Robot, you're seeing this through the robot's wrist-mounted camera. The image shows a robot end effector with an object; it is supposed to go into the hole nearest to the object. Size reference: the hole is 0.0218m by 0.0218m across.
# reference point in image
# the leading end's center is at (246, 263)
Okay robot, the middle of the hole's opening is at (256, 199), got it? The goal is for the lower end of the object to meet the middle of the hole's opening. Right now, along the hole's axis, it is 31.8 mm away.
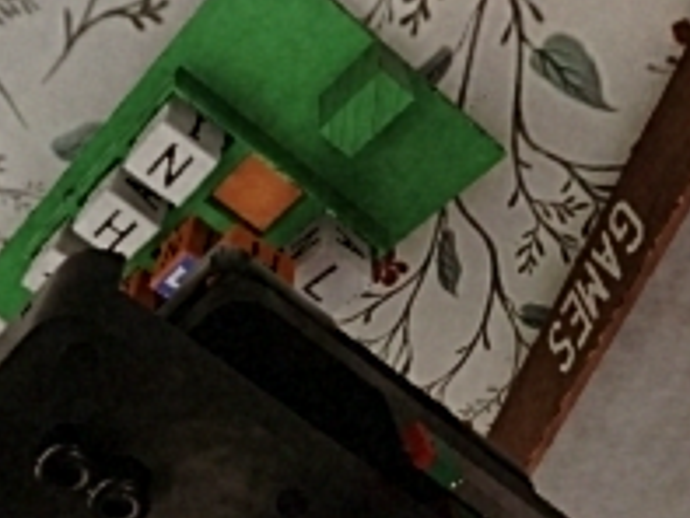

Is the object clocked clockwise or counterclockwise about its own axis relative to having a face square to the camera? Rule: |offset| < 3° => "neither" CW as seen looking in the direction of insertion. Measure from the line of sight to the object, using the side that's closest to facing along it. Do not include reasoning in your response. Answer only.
Clockwise
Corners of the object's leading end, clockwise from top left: (236, 220), (298, 260), (255, 303), (195, 267)
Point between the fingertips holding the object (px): (238, 290)
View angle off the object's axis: 40°
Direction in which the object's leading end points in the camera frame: [0.15, -0.49, 0.86]
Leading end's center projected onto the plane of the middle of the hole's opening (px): (256, 200)
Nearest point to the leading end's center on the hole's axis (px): (246, 263)
